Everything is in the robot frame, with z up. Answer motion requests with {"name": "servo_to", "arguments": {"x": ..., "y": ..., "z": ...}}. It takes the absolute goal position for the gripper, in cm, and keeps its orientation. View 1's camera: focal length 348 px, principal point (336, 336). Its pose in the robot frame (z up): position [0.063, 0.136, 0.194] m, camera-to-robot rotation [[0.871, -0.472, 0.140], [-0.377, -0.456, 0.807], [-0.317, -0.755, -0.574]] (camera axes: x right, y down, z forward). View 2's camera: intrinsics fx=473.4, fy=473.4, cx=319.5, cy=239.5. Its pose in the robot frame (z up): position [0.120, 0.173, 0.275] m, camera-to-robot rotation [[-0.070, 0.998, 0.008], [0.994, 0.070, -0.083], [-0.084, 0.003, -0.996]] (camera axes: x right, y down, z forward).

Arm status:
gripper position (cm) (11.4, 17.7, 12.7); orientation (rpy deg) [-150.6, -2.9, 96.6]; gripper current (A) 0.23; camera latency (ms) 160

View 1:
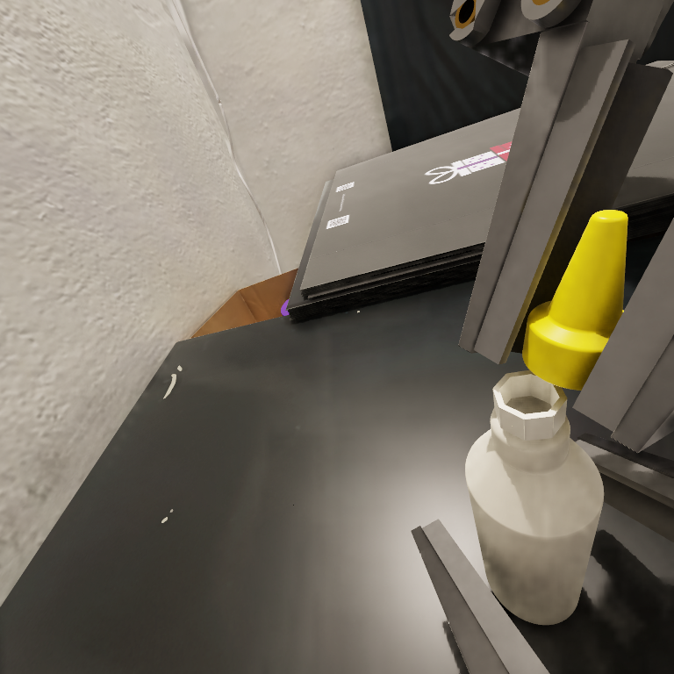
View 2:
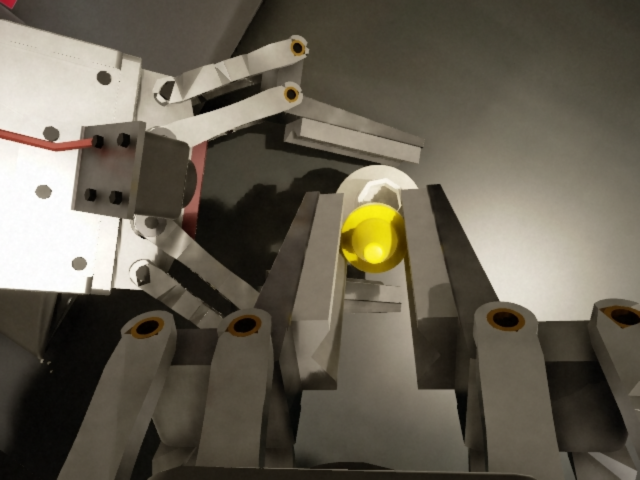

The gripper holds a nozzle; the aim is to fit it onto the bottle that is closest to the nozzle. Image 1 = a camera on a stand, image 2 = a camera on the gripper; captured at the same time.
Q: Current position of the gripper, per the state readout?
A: (11.4, 17.7, 12.7)
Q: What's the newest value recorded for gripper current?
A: 0.23 A
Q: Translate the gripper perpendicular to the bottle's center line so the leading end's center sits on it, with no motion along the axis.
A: {"name": "servo_to", "arguments": {"x": 10.3, "y": 17.9, "z": 12.7}}
